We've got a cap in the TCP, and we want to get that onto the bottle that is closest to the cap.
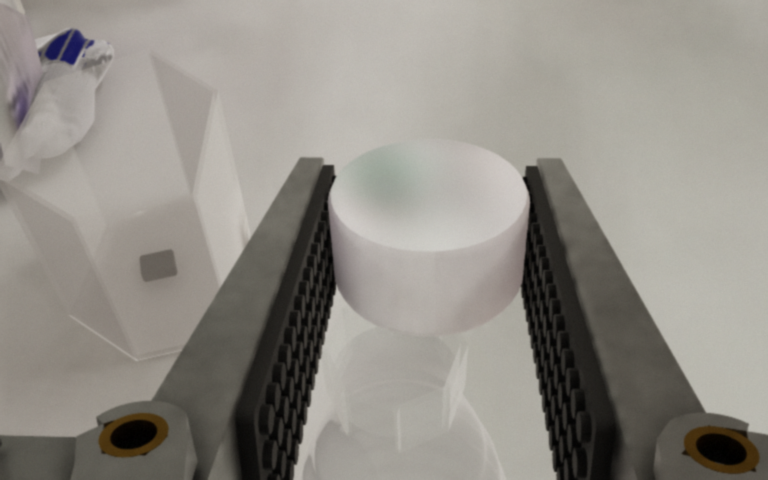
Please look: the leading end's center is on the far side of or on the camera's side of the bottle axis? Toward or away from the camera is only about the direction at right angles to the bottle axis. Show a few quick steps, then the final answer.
Leading end at [428, 275], bottle at [393, 347]
Gap along the axis ≈ 15.9 mm
Pushed straight on, it lands at [427, 327]
Its miss has a component of 20.2 px away from the camera
Scale that way ≈ 4.33 px/mm
Offset = 20.2 / 4.33 = 4.7 mm
Answer: far side

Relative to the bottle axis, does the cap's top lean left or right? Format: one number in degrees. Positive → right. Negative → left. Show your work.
Leading end at [428, 275]
10 mm back along its center line: [428, 230]
If it were straight, that would be at [428, 238]
The difference has a component of 0.3 px left
At about 5.89 px/mm, that's 0.3 / 5.89 = 0.1 mm
Its top leans asin(0.1 / 10) = 1° that way, so its leading end points right
Answer: -1

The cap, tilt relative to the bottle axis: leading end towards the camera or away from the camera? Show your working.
If it were straight, the cap would be seen about 39° from end-on
It's seen about 50° from end-on
Its top leans 50 - 39 = 11° away from the camera, so its leading end points towards the camera
Answer: towards
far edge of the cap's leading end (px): [426, 220]
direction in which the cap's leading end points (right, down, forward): [0.03, 0.79, 0.62]
